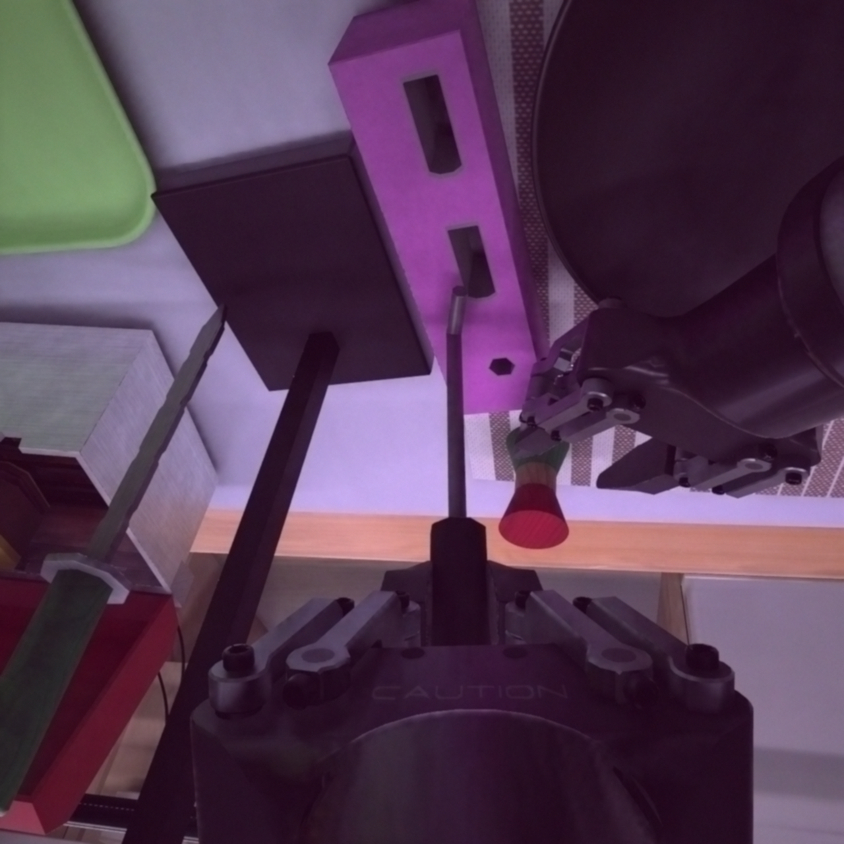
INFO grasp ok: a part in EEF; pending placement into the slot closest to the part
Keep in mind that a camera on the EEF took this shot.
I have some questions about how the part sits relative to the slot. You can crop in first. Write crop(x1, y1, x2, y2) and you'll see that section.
crop(210, 130, 640, 560)
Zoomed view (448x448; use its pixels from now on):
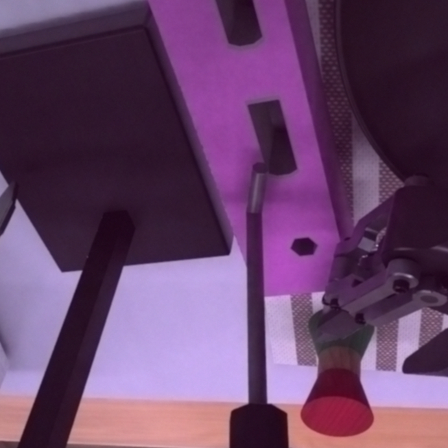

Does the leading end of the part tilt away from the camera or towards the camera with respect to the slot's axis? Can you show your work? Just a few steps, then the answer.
If it were straight, the part would be seen about 40° from end-on
It's seen about 46° from end-on
Its back end leans 46 - 40 = 6° away from the camera, so its leading end points towards the camera
=> Towards

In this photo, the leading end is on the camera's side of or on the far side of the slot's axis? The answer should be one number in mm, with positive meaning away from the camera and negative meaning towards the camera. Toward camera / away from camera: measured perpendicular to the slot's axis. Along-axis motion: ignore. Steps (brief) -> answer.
Leading end at (256, 187), slot at (273, 139)
Gap along the axis ≈ 5.9 mm
Pushed straight in, it lands at (258, 177)
Its miss has a component of 39.9 px away from the camera
Scale that way ≈ 2.15 px/mm
Offset = 39.9 / 2.15 = 18.6 mm
=> 18.6

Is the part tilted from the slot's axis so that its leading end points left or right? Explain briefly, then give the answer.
Leading end at (256, 187)
50 mm back along its center line: (259, 294)
If it were straight, that would be at (240, 283)
The difference has a component of 20.5 px right
At about 2.95 px/mm, that's 20.5 / 2.95 = 6.9 mm
Its back end leans asin(6.9 / 50) = 8° that way, so its leading end points left
=> Left

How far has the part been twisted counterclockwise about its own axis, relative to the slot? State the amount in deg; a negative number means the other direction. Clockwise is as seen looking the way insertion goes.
-21

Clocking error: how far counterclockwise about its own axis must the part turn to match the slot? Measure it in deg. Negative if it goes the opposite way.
21
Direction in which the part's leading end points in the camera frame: [0.01, -0.82, 0.57]
